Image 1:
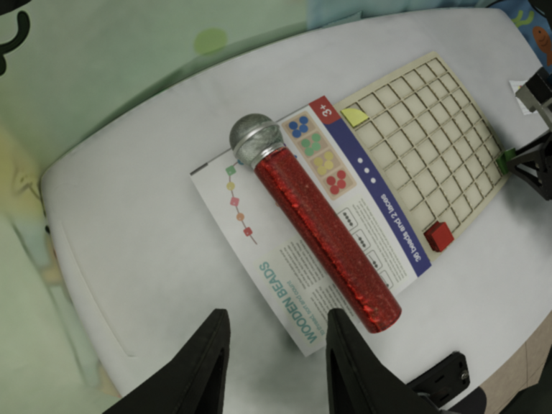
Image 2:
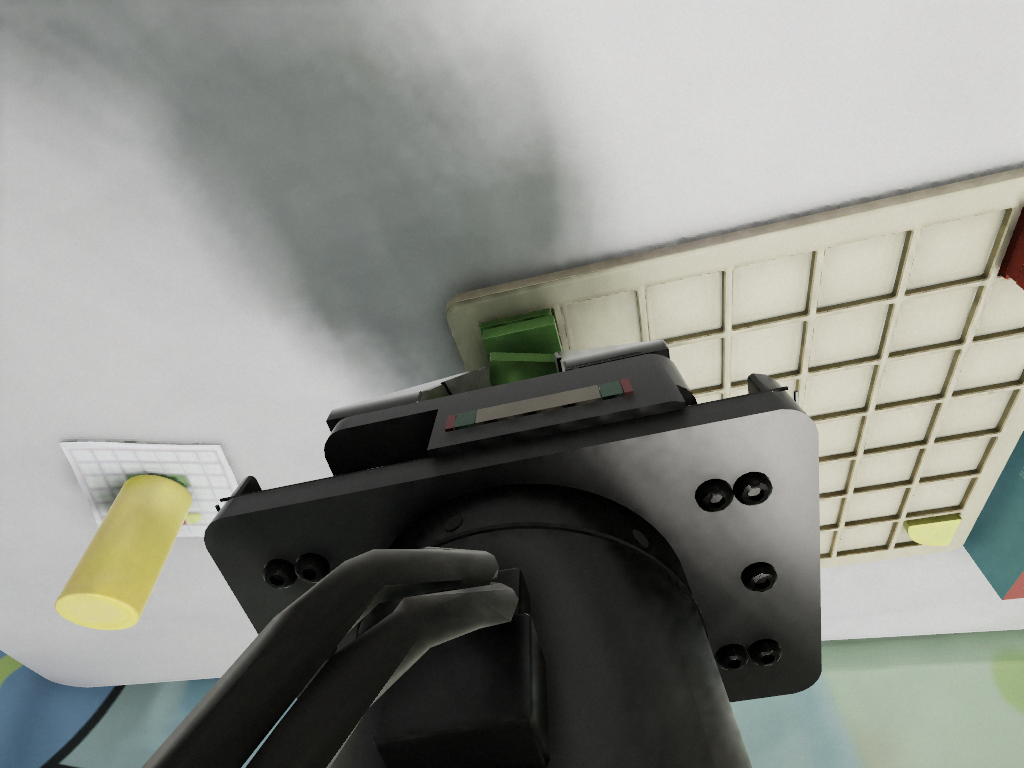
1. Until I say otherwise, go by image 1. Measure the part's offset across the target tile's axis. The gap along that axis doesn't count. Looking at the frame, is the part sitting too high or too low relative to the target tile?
Too high

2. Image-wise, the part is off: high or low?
High

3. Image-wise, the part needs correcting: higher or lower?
Lower

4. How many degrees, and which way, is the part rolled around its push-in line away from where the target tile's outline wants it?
17° clockwise.

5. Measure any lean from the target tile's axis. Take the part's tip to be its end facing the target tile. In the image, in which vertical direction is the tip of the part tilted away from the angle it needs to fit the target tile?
Up
